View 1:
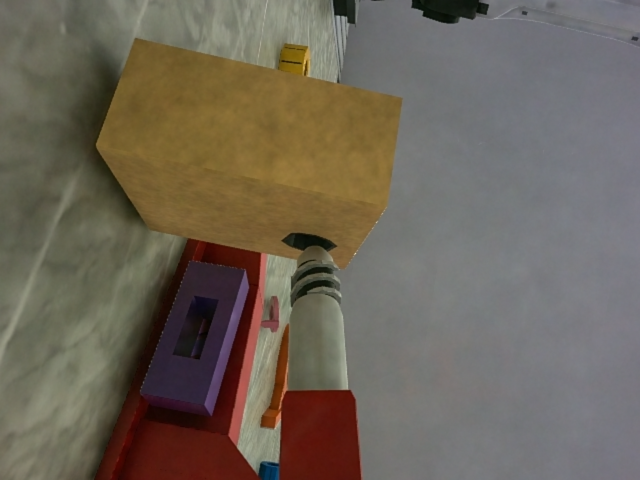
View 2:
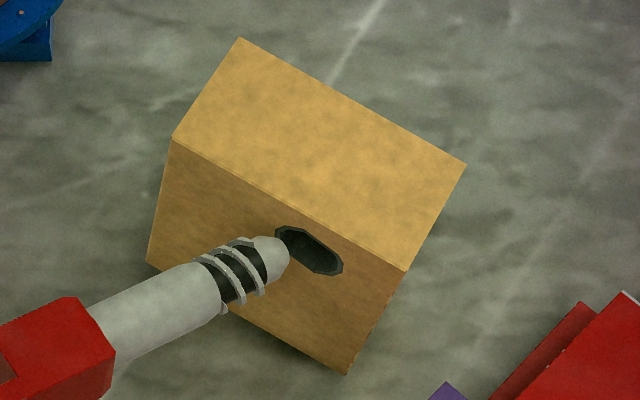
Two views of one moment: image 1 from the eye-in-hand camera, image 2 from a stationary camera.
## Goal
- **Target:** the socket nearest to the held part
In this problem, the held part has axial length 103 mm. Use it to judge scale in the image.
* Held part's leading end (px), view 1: (314, 252)
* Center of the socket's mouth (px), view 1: (308, 243)
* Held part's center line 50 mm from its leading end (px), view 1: (318, 407)
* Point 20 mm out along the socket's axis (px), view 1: (297, 304)
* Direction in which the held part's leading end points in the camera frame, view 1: [-0.02, -0.69, 0.72]
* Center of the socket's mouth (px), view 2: (308, 251)
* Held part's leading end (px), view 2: (281, 250)
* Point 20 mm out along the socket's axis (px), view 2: (267, 319)
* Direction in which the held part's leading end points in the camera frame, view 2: [0.79, -0.38, 0.48]
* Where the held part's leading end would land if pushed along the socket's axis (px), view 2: (290, 236)
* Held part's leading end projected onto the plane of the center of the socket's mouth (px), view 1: (317, 239)
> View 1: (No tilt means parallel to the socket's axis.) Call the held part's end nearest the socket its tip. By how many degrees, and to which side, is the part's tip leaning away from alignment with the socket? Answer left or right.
8 degrees, left
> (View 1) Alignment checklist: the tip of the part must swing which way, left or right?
right
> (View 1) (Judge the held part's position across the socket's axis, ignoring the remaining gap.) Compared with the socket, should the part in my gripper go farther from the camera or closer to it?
It should go farther from the camera.
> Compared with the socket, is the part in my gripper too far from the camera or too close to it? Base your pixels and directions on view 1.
It's too close to the camera.
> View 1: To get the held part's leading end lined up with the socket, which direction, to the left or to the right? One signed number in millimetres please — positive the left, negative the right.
2.3
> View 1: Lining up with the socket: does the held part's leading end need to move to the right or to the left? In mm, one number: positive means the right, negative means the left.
-2.3
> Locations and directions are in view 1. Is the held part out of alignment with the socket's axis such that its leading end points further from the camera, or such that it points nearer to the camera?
Further
